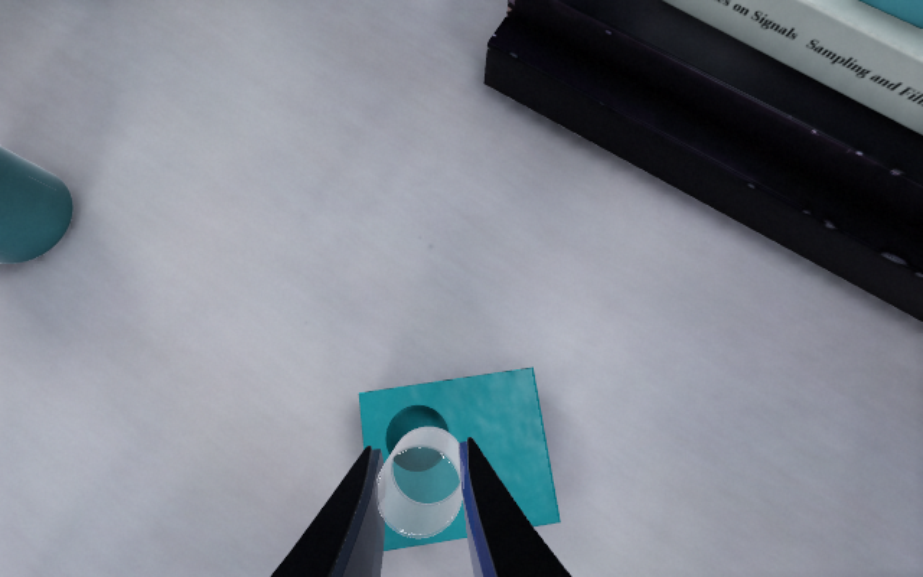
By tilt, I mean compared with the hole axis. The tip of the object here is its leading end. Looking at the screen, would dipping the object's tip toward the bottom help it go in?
Yes

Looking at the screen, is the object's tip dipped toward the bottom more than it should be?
No

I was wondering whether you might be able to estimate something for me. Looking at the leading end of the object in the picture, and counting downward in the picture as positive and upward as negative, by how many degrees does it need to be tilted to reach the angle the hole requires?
+3°

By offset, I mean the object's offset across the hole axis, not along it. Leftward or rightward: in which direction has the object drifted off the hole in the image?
Rightward

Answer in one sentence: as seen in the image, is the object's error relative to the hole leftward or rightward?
Its error is rightward.

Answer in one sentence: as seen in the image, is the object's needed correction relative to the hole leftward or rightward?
Its needed correction is leftward.

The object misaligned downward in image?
Yes

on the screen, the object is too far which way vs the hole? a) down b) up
a

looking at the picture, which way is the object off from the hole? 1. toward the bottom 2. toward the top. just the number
1
